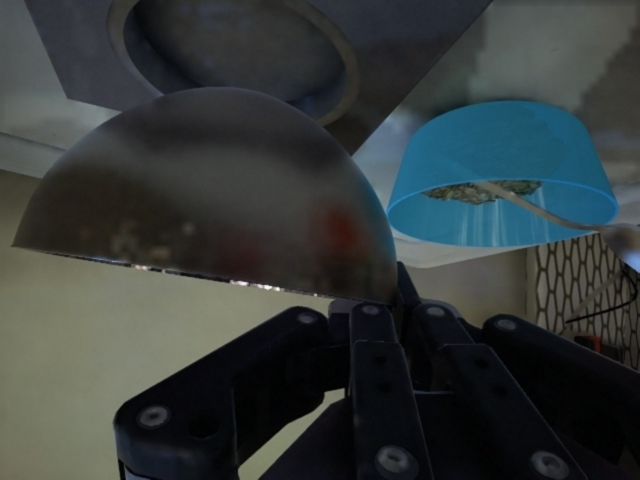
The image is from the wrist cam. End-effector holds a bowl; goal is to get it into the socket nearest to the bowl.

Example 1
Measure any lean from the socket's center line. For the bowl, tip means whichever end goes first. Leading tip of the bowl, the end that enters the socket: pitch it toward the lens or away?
Away
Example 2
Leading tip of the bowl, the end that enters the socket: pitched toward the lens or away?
Toward the lens
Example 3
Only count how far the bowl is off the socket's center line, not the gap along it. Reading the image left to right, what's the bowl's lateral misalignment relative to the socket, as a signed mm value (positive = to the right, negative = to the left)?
+7.1 mm
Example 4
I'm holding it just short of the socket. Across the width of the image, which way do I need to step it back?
To the left.
